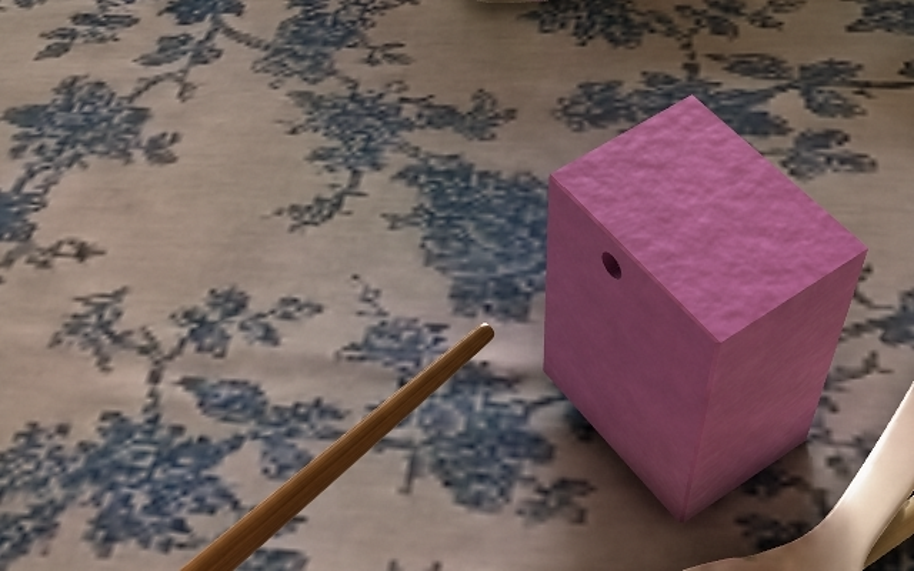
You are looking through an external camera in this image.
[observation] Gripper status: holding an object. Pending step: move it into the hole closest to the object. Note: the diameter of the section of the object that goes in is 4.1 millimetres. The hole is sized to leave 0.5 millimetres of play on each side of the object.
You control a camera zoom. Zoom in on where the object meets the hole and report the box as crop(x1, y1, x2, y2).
crop(350, 160, 740, 550)
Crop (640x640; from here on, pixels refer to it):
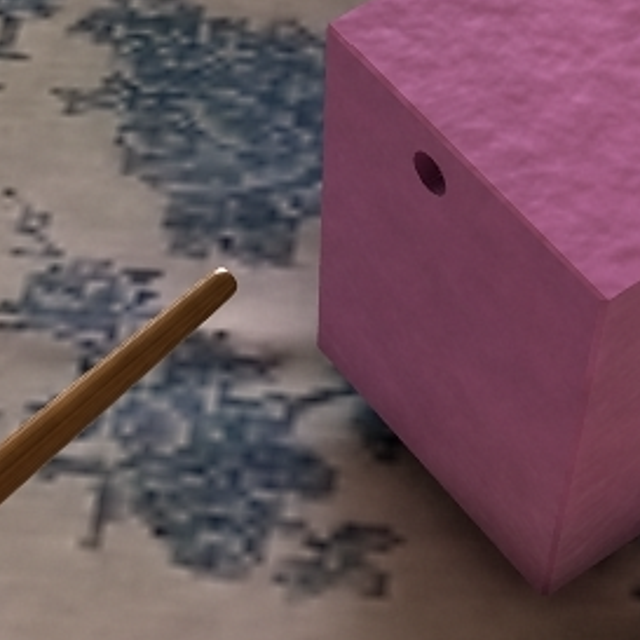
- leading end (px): (230, 277)
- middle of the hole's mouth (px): (429, 173)
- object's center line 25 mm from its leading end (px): (33, 445)
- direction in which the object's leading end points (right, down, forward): [0.74, -0.61, 0.28]
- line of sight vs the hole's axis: 65.2 degrees
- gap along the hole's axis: 24.8 mm
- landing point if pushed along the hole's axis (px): (432, 156)

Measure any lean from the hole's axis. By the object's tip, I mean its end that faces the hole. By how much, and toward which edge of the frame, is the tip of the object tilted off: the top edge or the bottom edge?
9.4° toward the top edge

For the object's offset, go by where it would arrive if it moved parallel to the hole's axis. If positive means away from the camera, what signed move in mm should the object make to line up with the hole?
+2.7 mm

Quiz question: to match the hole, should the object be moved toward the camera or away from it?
Away from it
